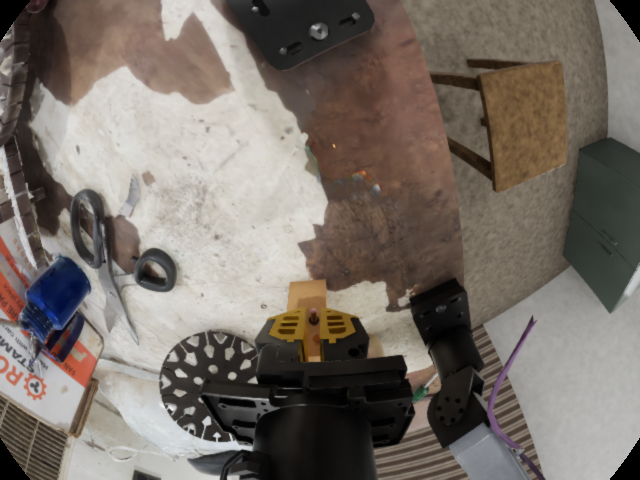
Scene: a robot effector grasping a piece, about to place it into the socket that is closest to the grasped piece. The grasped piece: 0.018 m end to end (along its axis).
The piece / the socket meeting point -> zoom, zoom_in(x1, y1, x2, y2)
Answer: zoom_in(270, 290, 370, 390)
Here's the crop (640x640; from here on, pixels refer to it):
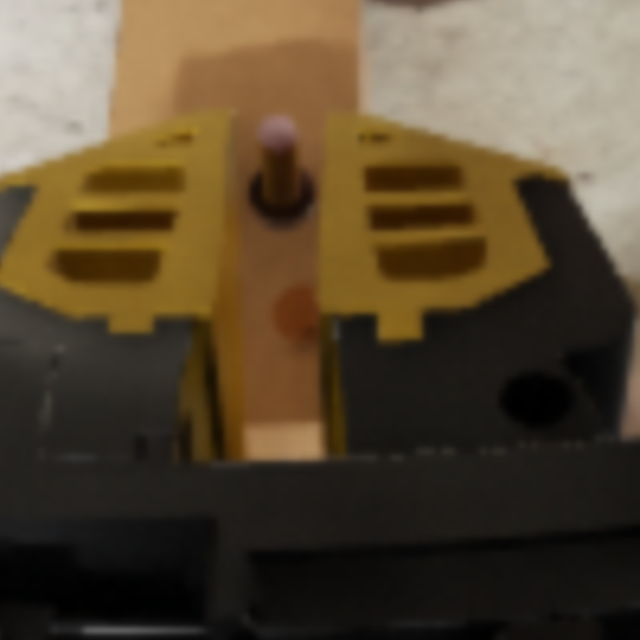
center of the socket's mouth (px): (306, 313)
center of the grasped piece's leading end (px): (282, 202)
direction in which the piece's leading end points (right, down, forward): [0.02, 0.69, 0.72]
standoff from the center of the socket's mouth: 22.2 mm
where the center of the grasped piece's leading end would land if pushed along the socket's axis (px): (302, 297)
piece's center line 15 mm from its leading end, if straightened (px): (267, 127)
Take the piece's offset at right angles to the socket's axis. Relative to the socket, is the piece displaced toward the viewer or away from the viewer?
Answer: Away from the viewer
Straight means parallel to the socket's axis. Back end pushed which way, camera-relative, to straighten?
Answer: Away from the camera.
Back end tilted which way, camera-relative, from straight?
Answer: Toward the camera.
